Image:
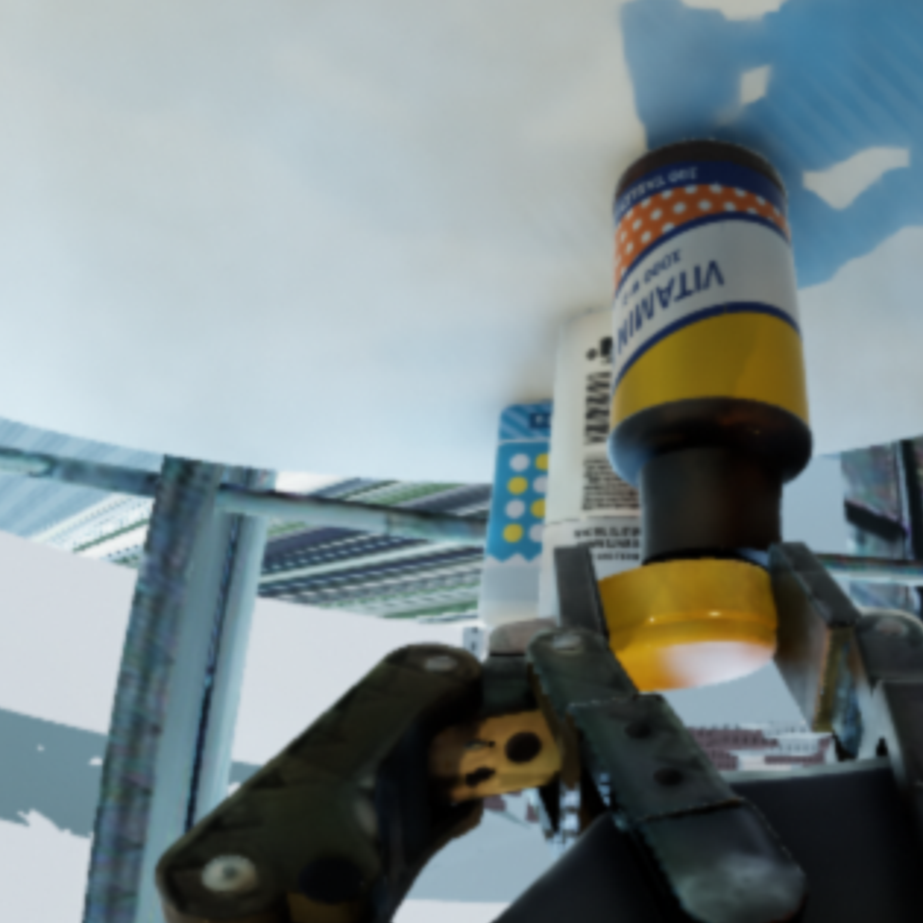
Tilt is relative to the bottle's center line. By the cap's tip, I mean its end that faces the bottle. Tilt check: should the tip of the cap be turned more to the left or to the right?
right
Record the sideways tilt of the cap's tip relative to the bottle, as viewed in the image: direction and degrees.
Left, 8°
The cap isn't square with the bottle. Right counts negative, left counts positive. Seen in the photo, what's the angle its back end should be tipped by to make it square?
8°
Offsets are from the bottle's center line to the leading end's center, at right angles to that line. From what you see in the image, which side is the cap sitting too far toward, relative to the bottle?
The left
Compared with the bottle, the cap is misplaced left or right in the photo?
Left
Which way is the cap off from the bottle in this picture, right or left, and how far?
Left, 7.8 mm
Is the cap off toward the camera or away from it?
toward
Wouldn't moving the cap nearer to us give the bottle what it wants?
No
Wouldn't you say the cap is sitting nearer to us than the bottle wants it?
Yes
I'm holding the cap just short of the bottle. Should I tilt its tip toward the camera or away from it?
Toward the camera.
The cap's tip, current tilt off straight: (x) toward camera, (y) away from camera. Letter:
y
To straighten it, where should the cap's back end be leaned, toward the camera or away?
It should be leaned away from the camera.
